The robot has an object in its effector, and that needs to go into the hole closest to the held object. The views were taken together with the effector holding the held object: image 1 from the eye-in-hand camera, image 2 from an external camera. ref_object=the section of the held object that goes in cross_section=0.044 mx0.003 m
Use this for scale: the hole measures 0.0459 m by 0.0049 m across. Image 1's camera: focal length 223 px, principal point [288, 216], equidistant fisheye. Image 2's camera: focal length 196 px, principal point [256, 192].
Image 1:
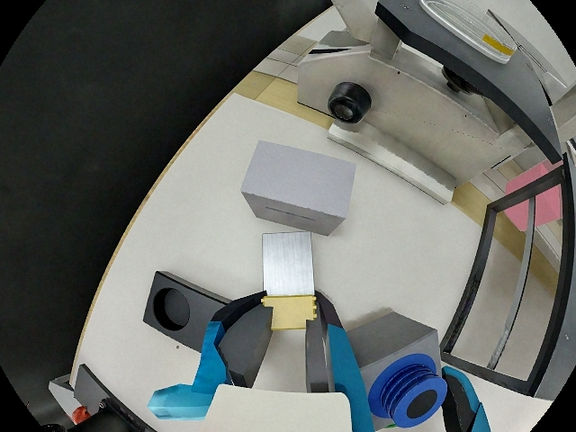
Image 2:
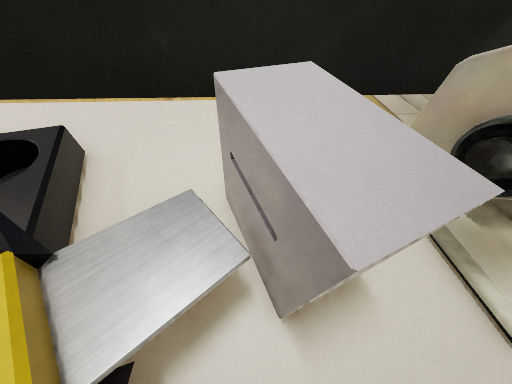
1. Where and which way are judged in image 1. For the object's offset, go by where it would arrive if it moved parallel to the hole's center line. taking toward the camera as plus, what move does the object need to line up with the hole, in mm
+12.5 mm

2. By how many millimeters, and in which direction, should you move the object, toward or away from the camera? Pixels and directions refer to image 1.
12.5 mm toward the camera

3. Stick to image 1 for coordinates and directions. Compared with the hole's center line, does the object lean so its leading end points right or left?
Left

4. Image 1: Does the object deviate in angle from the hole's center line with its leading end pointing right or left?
Left

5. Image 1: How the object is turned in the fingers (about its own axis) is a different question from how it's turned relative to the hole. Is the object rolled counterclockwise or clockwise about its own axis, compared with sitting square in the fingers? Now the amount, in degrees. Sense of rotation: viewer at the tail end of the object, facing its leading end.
0°

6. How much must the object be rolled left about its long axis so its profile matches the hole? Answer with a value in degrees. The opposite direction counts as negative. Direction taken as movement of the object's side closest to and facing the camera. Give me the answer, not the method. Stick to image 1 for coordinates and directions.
-4

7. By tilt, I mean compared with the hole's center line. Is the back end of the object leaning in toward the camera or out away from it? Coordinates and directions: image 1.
toward
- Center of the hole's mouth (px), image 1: [290, 213]
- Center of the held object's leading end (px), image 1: [286, 232]
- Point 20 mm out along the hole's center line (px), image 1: [284, 236]
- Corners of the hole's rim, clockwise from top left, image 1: [264, 206], [316, 219], [316, 221], [265, 207]
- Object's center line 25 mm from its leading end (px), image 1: [287, 260]
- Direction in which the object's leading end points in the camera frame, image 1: [-0.04, -0.94, 0.35]
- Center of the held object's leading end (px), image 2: [218, 218]
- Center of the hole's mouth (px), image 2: [249, 190]
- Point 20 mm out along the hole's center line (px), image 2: [200, 206]
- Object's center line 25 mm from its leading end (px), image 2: [160, 253]
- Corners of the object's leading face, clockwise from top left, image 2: [191, 188], [251, 252], [250, 256], [192, 192]
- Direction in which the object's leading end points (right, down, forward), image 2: [0.73, -0.43, 0.53]
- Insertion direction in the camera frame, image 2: [0.91, -0.29, 0.30]
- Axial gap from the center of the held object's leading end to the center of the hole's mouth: 0.0145 m
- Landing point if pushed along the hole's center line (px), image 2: [249, 208]
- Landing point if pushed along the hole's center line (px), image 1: [290, 217]

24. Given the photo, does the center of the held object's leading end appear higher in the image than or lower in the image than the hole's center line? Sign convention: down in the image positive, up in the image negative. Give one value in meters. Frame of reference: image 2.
0.0070

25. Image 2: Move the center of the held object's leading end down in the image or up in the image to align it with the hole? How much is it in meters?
Up, 0.0070 m

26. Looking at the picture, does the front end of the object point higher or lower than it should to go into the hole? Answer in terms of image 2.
higher

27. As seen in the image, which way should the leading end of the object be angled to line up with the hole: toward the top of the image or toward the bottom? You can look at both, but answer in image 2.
bottom
